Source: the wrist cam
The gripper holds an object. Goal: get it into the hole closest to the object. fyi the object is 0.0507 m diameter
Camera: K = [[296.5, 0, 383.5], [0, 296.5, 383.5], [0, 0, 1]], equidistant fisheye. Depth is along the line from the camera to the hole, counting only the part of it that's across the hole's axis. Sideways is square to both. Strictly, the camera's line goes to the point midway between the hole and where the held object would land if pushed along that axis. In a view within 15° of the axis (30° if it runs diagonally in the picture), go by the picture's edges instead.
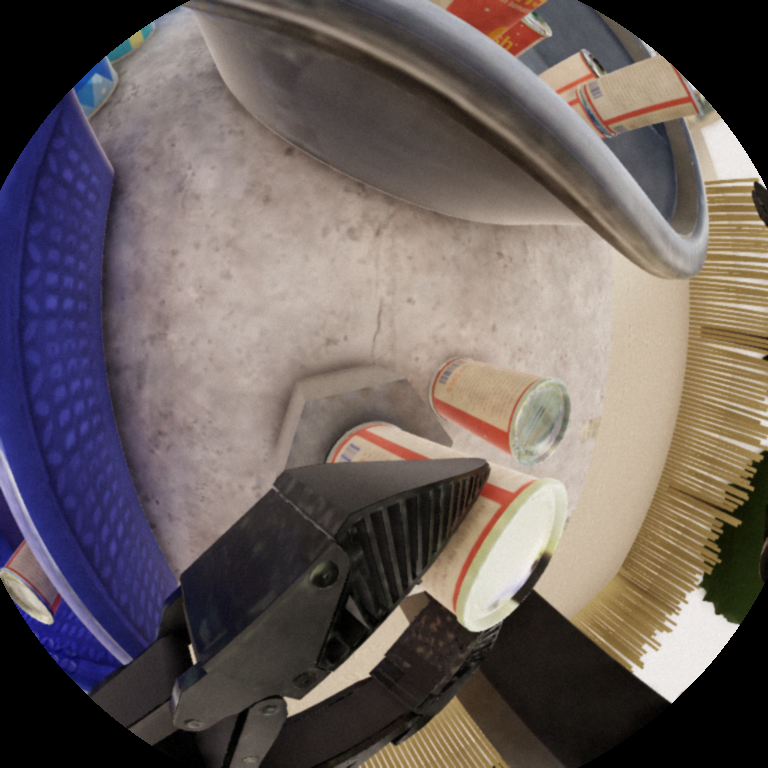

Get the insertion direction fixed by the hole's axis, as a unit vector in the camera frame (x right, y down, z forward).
[-0.35, -0.20, 0.91]
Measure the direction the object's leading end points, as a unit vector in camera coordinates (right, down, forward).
[-0.53, -0.09, 0.84]
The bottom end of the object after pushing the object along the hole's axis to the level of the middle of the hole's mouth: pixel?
[366, 464]
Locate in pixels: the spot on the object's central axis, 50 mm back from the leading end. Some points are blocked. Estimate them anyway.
[440, 514]
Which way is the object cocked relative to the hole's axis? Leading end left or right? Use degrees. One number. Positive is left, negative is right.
13
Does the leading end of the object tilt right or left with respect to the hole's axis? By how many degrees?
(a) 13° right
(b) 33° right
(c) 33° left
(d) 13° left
d
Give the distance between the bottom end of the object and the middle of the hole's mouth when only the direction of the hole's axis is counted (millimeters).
7.8 mm
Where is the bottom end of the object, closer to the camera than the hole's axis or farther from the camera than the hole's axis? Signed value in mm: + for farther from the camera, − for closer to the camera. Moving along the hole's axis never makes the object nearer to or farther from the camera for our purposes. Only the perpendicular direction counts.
-4.5
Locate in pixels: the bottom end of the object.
[371, 471]
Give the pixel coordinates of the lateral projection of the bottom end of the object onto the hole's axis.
[376, 476]
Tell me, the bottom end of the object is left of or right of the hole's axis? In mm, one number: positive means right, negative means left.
-0.7
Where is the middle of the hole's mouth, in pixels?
[371, 469]
